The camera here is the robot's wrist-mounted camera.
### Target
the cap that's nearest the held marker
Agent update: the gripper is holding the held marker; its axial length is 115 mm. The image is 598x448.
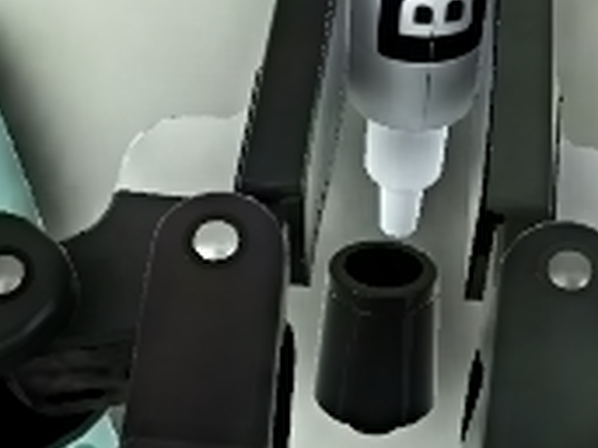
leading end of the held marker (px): (397, 229)
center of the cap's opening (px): (383, 266)
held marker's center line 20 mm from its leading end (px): (407, 119)
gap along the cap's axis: 2.9 mm
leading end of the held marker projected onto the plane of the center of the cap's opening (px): (396, 246)
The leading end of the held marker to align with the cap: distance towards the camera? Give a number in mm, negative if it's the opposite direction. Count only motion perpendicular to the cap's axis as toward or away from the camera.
5.9
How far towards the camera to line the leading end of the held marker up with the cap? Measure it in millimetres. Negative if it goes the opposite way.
5.9
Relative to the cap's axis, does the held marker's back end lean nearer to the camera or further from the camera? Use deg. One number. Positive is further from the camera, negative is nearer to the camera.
-13.0
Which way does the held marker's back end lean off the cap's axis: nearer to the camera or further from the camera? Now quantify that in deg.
13.0 deg nearer
